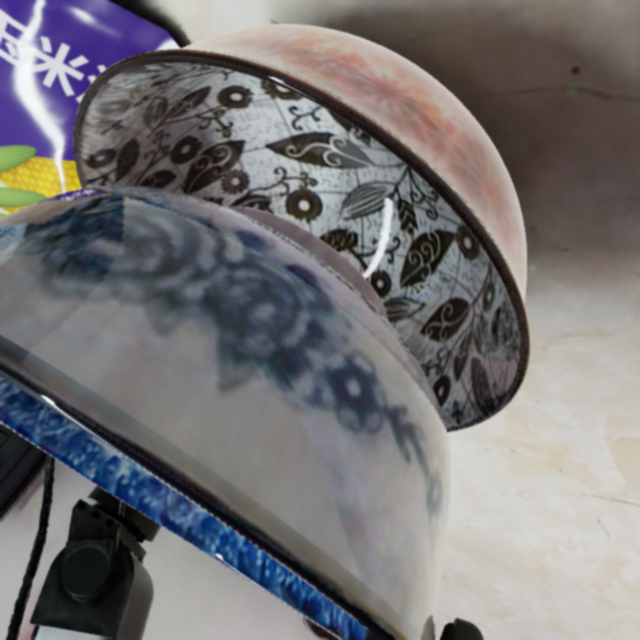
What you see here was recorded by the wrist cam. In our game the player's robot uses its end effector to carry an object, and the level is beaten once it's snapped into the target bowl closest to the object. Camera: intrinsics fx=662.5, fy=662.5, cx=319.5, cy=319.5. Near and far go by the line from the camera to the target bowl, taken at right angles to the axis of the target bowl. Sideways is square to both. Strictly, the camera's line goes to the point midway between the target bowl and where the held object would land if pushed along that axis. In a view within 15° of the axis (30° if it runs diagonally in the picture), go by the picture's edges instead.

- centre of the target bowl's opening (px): (282, 285)
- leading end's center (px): (295, 283)
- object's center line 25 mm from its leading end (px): (232, 373)
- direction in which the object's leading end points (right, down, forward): [0.50, -0.77, 0.40]
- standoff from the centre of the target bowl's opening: 4 mm
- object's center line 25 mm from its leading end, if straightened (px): (235, 370)
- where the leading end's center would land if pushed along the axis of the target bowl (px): (304, 270)
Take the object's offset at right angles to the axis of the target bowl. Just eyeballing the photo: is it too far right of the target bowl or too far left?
It's too far right.
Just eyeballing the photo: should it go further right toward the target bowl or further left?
It should go further left.
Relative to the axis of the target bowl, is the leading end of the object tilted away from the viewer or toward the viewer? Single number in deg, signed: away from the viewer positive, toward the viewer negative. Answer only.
-6
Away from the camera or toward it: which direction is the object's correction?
Away from the camera.
